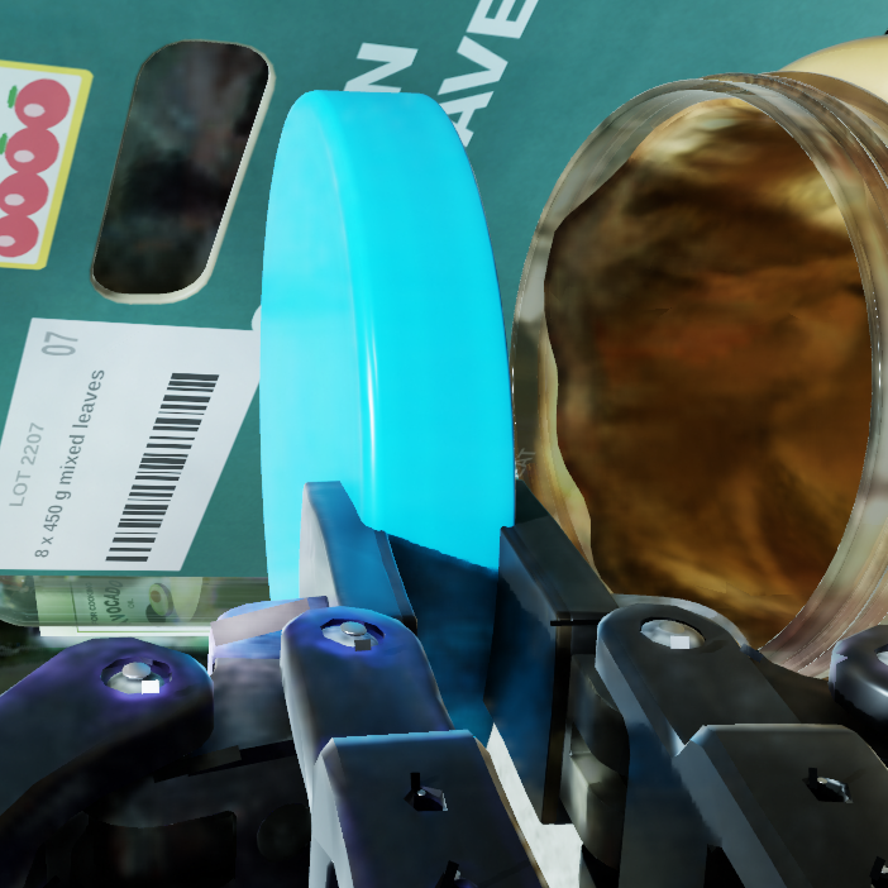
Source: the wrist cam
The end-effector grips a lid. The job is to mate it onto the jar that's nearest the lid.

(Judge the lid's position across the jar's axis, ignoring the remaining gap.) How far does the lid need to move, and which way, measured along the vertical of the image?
9.8 mm toward the top
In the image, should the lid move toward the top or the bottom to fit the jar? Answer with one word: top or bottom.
top
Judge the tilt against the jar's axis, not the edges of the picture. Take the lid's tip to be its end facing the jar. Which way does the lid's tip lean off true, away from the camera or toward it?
Toward
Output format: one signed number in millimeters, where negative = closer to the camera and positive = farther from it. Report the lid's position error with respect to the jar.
7.2
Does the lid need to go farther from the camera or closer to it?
Closer to the camera, by 7.2 mm.
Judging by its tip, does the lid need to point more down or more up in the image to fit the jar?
down
